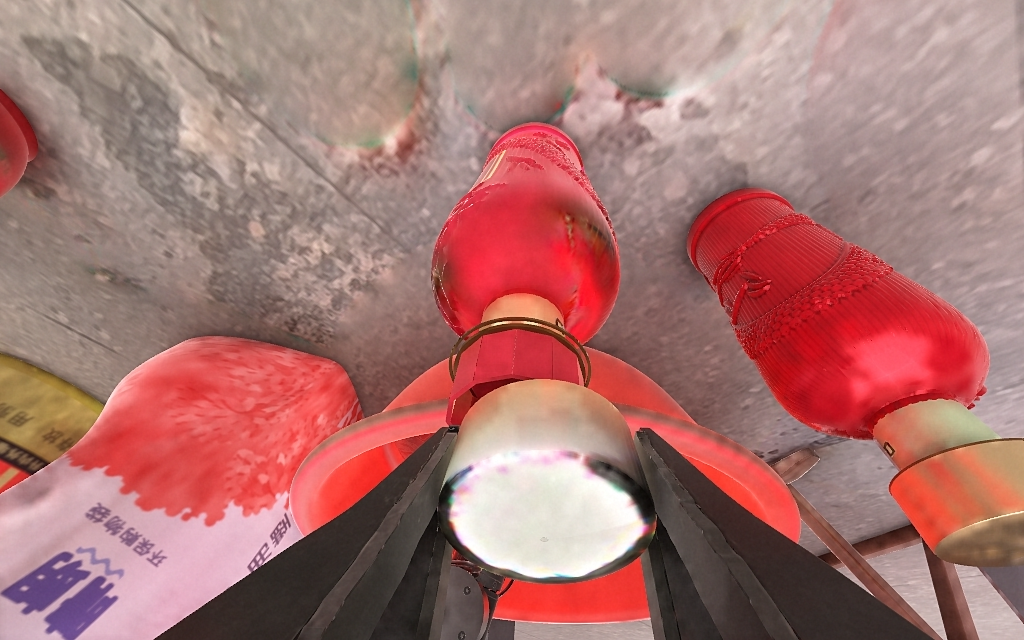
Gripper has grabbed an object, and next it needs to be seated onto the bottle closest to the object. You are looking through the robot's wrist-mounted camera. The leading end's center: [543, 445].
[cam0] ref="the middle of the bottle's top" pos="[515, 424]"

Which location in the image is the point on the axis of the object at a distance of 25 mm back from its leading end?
[543, 540]
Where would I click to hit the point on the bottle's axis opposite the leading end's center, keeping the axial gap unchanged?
[514, 444]
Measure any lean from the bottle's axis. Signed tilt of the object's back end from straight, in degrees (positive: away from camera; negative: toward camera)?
-9.5°
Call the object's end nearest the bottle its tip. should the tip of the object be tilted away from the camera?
no
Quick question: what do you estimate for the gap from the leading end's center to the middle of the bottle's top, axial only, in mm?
6.4 mm
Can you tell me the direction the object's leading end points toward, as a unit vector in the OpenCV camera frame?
[0.08, -0.47, 0.88]
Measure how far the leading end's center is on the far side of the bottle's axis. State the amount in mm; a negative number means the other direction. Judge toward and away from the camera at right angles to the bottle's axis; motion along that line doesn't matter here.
-0.1
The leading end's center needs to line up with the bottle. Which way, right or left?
Left
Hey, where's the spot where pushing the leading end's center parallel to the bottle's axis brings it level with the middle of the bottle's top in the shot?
[543, 425]
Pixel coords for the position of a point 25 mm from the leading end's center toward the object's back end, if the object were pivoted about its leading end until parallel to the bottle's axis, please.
[543, 550]
